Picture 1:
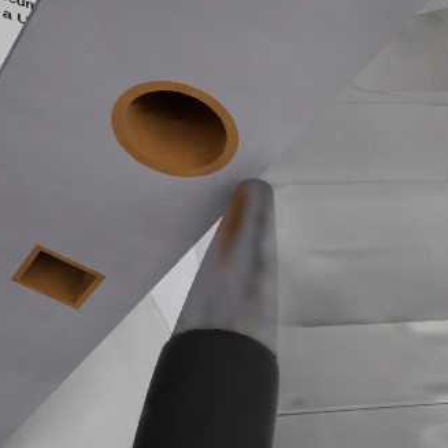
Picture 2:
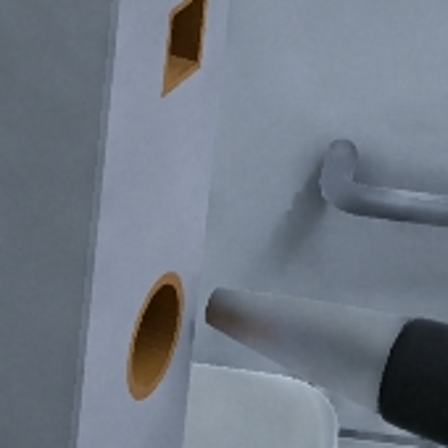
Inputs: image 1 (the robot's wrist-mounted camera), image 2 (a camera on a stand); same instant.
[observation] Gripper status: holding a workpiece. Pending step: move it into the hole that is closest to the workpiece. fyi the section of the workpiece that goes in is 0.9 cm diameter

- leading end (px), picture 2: x=212, y=305
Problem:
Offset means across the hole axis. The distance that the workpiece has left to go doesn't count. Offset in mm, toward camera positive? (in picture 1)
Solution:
-3.3 mm
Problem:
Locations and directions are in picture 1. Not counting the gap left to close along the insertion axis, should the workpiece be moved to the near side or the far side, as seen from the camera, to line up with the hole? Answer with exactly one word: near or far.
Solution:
near
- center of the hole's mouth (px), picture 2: x=155, y=336
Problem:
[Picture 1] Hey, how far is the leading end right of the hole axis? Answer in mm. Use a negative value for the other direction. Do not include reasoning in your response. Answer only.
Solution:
8.7
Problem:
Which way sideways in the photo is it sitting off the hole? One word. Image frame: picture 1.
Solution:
right
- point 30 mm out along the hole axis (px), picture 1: x=85, y=418
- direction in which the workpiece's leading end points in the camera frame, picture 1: [0.12, -0.79, 0.60]
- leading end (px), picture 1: x=256, y=190
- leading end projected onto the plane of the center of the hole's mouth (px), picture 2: x=197, y=301
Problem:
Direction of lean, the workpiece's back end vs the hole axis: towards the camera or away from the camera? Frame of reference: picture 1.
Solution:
away
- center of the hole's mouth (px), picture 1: x=174, y=131
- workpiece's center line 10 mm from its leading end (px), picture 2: x=314, y=339
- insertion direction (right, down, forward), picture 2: [-0.90, -0.24, 0.37]
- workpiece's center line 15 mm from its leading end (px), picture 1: x=228, y=325
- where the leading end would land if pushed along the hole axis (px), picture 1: x=258, y=179
